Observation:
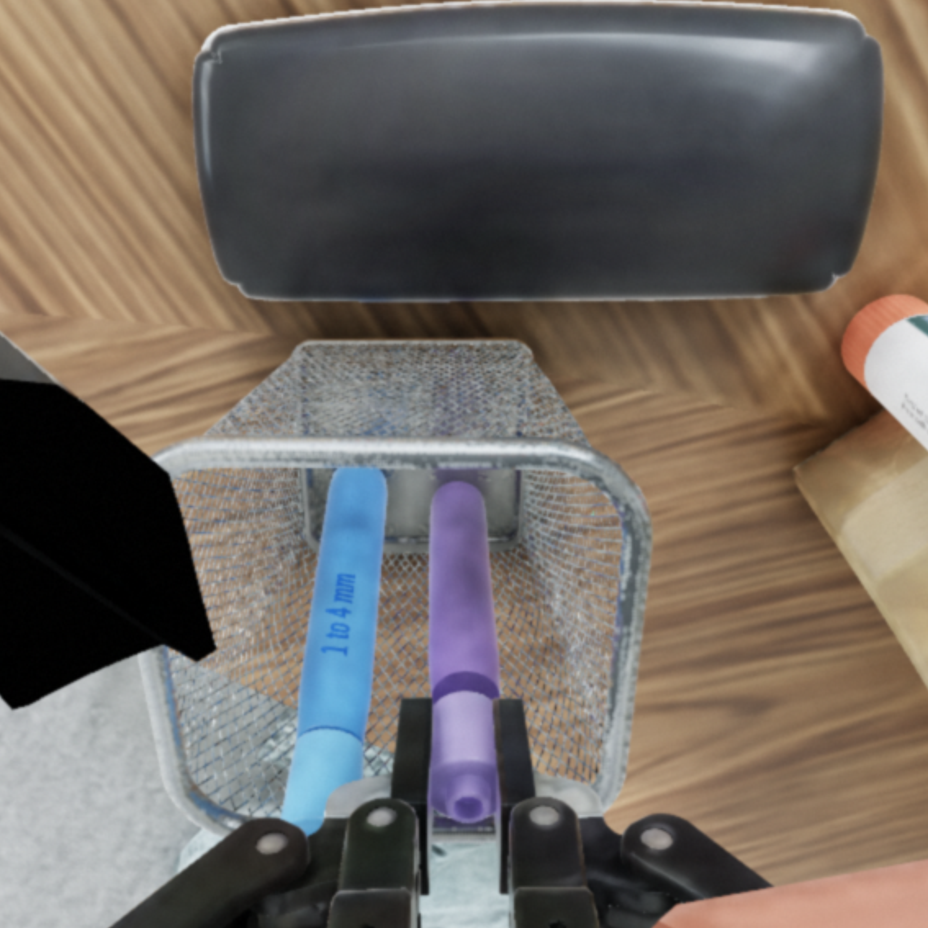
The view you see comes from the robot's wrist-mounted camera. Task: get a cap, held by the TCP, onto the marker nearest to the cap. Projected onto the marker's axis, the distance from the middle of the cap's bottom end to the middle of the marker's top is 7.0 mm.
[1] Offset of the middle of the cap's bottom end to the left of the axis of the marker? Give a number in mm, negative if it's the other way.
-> 0.3
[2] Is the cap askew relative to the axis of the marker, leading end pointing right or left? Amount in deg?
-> 1° left
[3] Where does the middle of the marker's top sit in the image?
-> (465, 698)
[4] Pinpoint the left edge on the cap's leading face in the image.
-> (428, 717)
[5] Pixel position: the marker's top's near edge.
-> (465, 670)
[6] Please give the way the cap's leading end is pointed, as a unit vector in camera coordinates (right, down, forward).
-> [-0.02, -0.51, 0.86]
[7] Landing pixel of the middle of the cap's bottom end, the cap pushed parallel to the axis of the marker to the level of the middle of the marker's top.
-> (464, 695)
